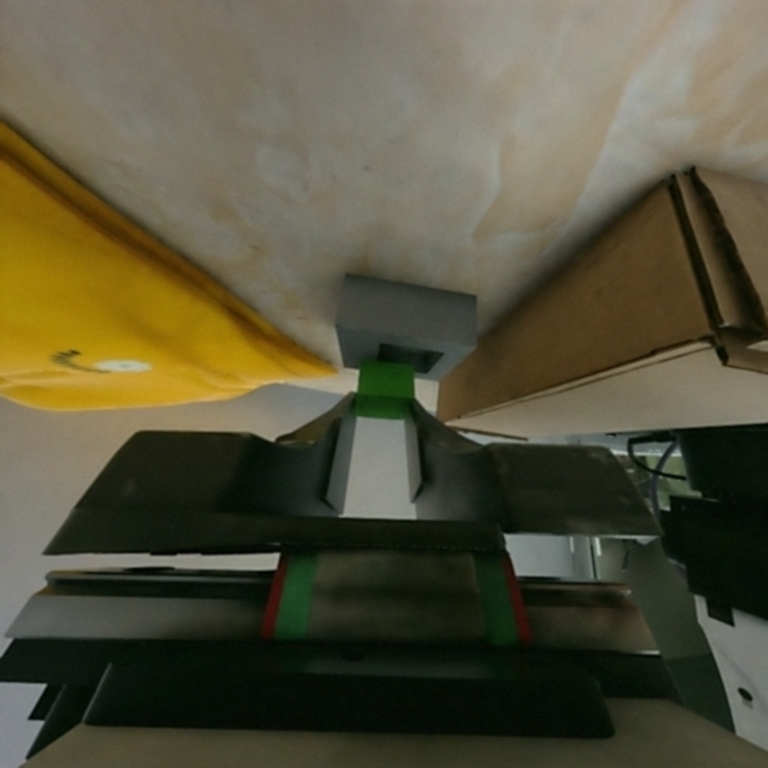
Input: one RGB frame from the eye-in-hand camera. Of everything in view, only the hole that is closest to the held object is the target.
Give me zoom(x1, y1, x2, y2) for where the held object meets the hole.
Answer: zoom(310, 300, 490, 480)
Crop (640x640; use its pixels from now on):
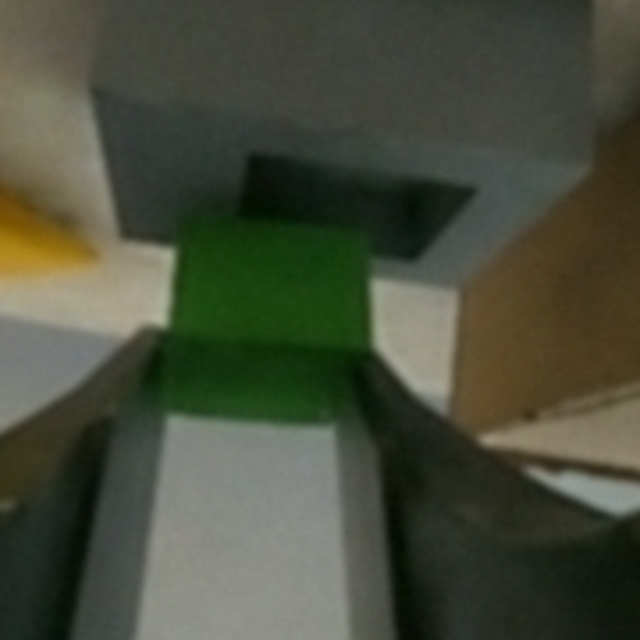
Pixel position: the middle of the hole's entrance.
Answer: [342, 215]
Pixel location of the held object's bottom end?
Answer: [261, 273]
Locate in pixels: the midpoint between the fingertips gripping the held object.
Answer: [250, 324]
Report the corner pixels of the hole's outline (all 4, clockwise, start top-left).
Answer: [247, 151], [482, 187], [415, 264], [232, 236]
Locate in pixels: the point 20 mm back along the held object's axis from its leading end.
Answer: [258, 373]
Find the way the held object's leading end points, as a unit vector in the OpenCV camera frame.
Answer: [0.02, -0.86, 0.52]
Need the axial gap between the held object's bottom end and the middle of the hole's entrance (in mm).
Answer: 5.9 mm
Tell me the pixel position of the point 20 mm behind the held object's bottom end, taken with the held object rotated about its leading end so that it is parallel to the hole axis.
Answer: [247, 381]
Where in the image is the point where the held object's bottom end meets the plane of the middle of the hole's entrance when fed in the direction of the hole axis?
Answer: [264, 242]
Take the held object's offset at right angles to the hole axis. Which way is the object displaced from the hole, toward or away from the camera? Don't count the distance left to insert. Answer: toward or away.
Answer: away
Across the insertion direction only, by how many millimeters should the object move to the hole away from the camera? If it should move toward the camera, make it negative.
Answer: -16.4 mm
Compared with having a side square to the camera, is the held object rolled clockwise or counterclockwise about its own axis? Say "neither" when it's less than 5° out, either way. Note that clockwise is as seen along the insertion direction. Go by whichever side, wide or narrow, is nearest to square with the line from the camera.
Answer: clockwise
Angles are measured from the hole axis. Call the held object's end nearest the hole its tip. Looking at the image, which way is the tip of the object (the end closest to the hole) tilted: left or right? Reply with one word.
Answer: left
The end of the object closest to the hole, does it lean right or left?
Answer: It leans left.
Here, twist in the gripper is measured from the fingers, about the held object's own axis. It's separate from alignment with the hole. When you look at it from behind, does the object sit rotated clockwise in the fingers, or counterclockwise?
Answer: clockwise
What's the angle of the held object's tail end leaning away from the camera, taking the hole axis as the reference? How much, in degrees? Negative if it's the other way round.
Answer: -14
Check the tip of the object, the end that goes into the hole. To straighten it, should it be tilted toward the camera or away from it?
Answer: Toward the camera
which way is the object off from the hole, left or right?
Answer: left
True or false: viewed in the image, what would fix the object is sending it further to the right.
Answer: True
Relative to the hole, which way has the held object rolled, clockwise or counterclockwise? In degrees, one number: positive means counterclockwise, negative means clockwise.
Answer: -2
